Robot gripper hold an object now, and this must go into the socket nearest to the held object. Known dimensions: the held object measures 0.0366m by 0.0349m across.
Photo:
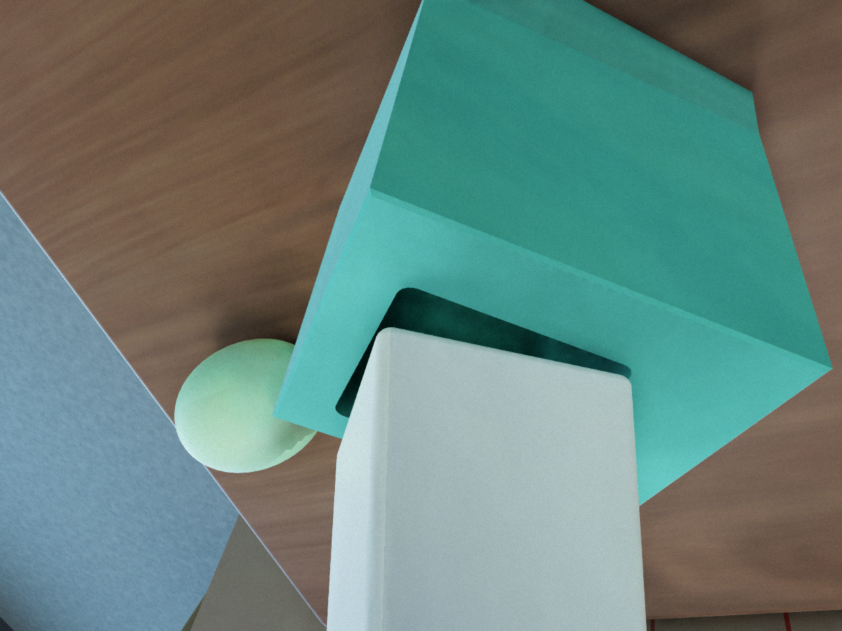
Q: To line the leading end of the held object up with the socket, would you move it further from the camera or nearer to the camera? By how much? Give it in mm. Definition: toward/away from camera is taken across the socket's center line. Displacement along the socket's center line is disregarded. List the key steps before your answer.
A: Leading end at [472, 417], socket at [472, 392]
Gap along the axis ≈ 6.1 mm
Pushed straight in, it lands at [476, 385]
Its miss has a component of 7.7 px nearer to the camera
Scale that way ≈ 3.77 px/mm
Offset = 7.7 / 3.77 = 2.0 mm
So: further, 2.0 mm
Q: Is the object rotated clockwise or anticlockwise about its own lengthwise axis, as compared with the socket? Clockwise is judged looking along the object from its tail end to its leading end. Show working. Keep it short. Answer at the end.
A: Across its leading end, its midline runs from [355, 394] to [584, 438]
Matched to the socket, that would run from [359, 386] to [578, 445]
So it's rolled about 7° anticlockwise
So: anticlockwise
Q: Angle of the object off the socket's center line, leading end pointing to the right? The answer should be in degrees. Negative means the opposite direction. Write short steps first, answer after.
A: Leading end at [472, 417]
30 mm back along its center line: [472, 615]
If it were straight, that would be at [452, 613]
The difference has a component of 19.4 px to the right
At about 8.0 px/mm, that's 19.4 / 8.0 = 2.4 mm
Its tail end leans asin(2.4 / 30) = 5° that way, so its leading end points to the left
So: -5
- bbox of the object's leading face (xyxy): [336, 319, 635, 491]
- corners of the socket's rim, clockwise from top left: [402, 283], [638, 369], [526, 475], [331, 412]
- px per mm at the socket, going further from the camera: 3.7
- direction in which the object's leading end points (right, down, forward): [0.05, -0.73, 0.68]
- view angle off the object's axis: 55°
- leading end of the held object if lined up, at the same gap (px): [469, 424]
